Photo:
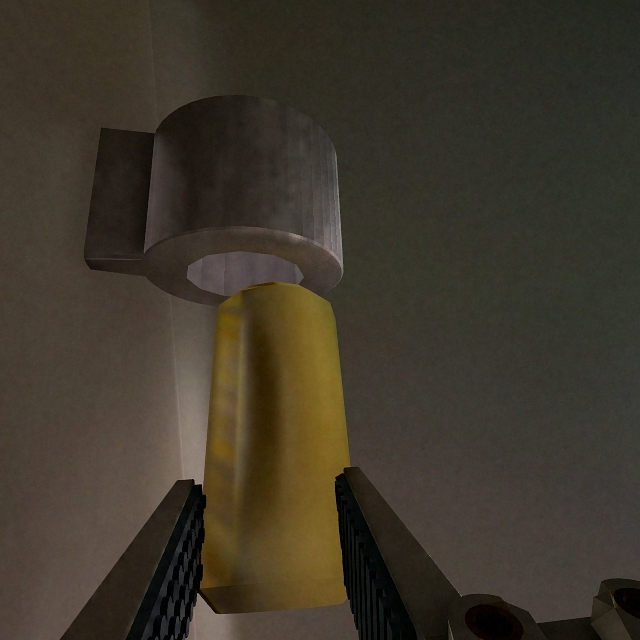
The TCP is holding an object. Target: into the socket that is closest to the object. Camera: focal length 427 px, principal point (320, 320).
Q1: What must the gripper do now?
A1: Tilt the object's rear end 15° away from the viewer, pivoting on its leading end. Move the object 10.3 mm to the left and 3.1 mm away from the viewer. Then slide it straight in.

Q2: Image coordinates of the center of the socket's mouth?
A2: (245, 277)

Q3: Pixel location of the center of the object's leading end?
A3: (275, 308)

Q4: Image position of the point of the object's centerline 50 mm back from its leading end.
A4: (278, 457)

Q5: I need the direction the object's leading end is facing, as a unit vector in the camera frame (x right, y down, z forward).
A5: [-0.07, -0.84, 0.53]

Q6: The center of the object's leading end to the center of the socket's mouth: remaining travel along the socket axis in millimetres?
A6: 12.4 mm

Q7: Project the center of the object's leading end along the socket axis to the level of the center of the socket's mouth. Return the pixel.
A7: (275, 274)
